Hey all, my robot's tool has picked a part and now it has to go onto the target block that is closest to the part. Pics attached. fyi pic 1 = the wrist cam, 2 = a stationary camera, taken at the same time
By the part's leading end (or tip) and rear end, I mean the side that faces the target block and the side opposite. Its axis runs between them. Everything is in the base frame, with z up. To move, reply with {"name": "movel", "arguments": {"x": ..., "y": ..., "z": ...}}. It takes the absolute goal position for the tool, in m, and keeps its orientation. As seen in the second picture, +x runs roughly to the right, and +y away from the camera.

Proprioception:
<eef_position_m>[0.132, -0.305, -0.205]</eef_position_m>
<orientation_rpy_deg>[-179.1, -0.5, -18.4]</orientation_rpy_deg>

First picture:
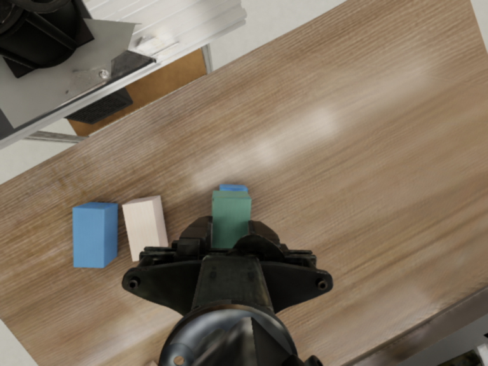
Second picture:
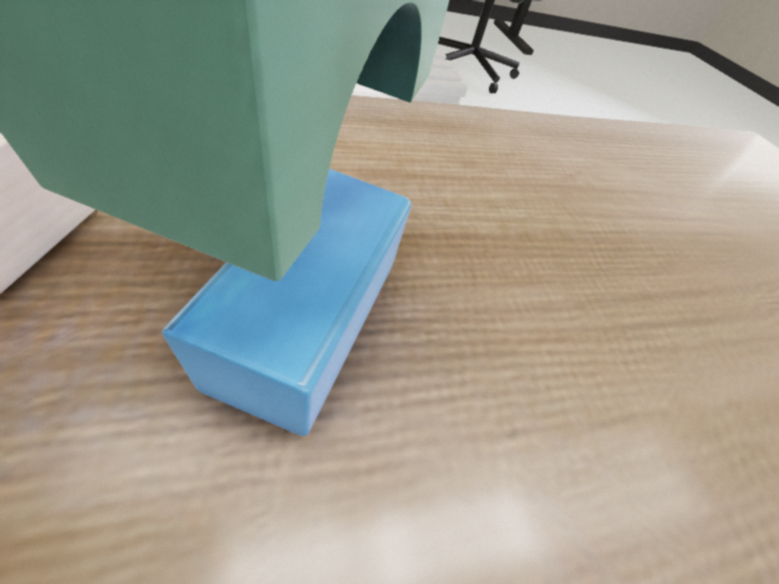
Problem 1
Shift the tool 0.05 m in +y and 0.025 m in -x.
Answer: {"name": "movel", "arguments": {"x": 0.107, "y": -0.255, "z": -0.205}}

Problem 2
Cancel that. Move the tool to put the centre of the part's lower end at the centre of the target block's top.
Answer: {"name": "movel", "arguments": {"x": 0.136, "y": -0.308, "z": -0.233}}
